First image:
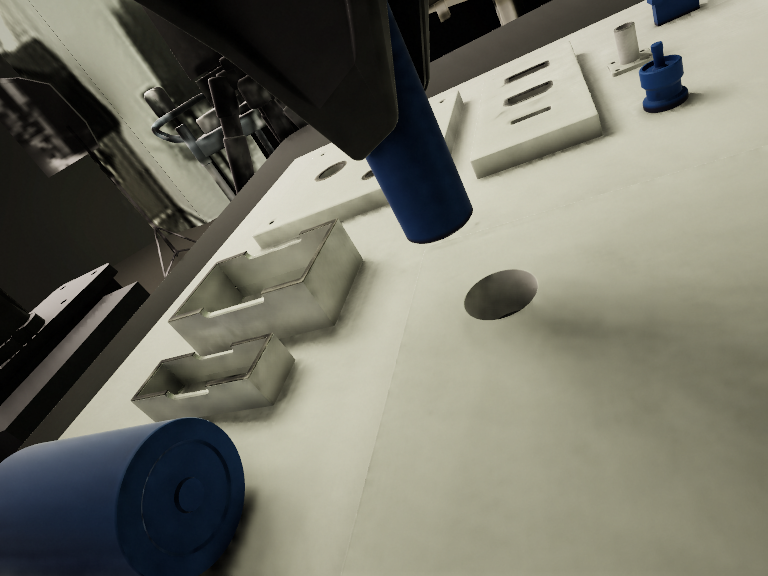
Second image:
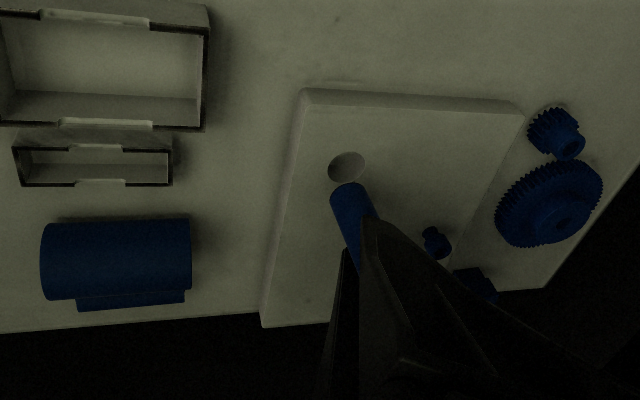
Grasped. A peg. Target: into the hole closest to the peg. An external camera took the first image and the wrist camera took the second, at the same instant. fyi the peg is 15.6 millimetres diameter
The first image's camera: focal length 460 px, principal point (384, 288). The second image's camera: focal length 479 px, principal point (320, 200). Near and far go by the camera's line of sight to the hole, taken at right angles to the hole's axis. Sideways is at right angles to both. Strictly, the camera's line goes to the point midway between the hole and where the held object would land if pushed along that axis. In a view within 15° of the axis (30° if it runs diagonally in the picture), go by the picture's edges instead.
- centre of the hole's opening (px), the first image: (499, 293)
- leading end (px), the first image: (439, 223)
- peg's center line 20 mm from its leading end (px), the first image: (401, 140)
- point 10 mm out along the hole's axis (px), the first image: (485, 260)
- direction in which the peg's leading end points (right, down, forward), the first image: [0.44, 0.75, 0.49]
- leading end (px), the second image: (347, 196)
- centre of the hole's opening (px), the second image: (346, 168)
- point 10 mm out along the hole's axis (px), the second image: (353, 182)
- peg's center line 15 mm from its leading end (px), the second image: (358, 221)
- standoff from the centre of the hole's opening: 21.3 mm
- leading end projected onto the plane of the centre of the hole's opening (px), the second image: (333, 164)
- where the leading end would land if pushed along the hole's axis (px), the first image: (473, 294)

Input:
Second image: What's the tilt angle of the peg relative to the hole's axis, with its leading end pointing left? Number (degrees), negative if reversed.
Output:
+1

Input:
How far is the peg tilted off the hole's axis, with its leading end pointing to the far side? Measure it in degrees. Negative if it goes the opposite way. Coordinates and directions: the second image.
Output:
0

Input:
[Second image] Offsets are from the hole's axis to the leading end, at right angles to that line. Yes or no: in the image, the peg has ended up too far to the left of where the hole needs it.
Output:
Yes

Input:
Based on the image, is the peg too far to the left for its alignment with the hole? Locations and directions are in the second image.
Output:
Yes

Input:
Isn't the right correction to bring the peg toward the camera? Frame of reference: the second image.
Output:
No

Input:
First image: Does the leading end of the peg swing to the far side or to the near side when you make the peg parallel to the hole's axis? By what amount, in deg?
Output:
0°

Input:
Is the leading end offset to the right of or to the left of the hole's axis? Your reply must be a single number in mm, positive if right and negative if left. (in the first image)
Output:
-5.6

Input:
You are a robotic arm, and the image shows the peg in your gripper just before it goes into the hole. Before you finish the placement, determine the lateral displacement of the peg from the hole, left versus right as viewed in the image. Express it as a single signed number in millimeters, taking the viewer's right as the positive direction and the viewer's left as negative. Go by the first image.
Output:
-5.6 mm
